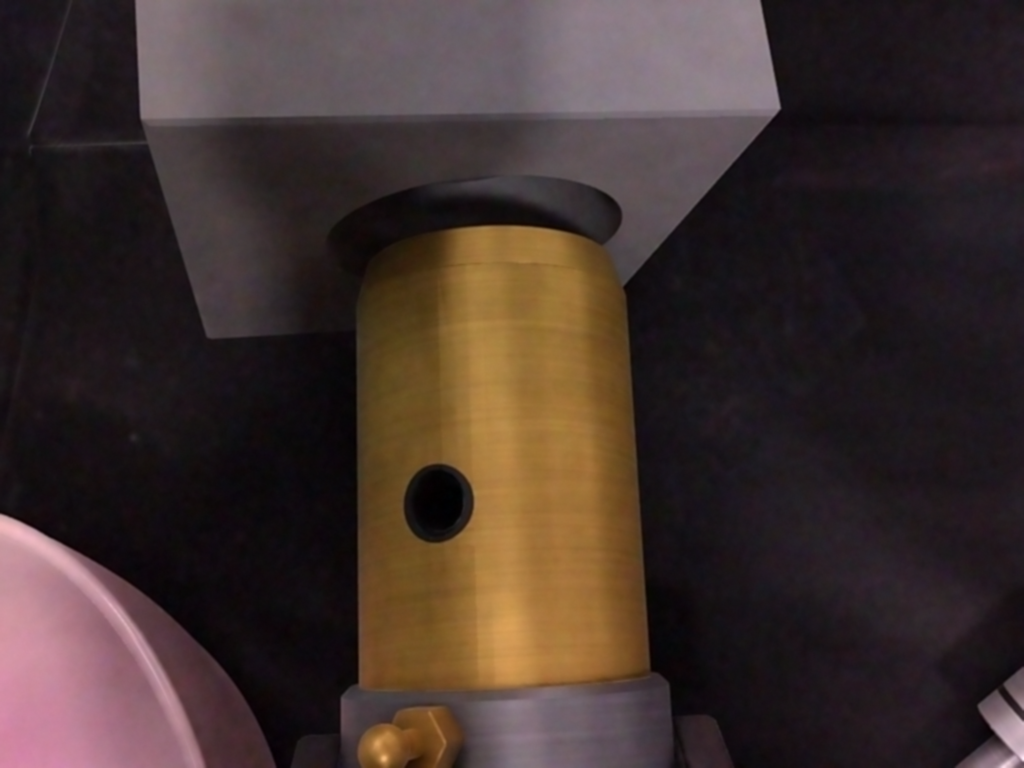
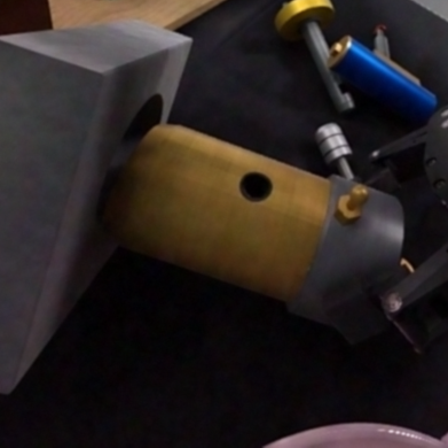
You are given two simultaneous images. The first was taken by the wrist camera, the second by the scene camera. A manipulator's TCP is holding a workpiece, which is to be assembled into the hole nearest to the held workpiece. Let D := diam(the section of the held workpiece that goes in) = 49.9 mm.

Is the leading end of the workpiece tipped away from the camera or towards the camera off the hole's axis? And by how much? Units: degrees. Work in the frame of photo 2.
away, 3.4°

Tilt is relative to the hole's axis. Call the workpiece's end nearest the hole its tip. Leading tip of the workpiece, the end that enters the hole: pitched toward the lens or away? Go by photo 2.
Away

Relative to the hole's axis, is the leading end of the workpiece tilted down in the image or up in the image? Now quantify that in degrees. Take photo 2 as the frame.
up, 3.0°

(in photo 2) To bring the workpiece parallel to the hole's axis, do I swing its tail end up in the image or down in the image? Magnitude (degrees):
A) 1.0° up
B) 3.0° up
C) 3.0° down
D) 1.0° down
B

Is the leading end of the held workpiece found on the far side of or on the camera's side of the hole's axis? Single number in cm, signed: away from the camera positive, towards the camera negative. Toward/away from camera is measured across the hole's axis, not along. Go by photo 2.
0.84

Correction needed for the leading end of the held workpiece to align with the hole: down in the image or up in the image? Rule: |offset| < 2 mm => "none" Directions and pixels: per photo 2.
up

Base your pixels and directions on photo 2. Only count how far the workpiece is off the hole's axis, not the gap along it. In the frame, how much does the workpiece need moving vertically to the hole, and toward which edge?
6.7 mm, toward the top edge
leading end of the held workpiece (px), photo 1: (490, 269)
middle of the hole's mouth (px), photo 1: (474, 238)
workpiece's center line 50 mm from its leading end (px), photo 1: (500, 536)
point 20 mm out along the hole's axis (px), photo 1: (487, 345)
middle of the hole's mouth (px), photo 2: (133, 157)
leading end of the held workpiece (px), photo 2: (137, 177)
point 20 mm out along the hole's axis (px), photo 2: (184, 172)
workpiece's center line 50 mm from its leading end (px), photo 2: (253, 218)
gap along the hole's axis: 0.25 cm
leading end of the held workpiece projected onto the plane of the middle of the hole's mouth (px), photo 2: (130, 175)
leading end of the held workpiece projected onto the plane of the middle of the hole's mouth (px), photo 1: (488, 256)

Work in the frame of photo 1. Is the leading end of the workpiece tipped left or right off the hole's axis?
right

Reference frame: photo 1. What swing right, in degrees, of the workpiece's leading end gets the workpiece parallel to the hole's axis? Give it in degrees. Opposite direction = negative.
-4.5
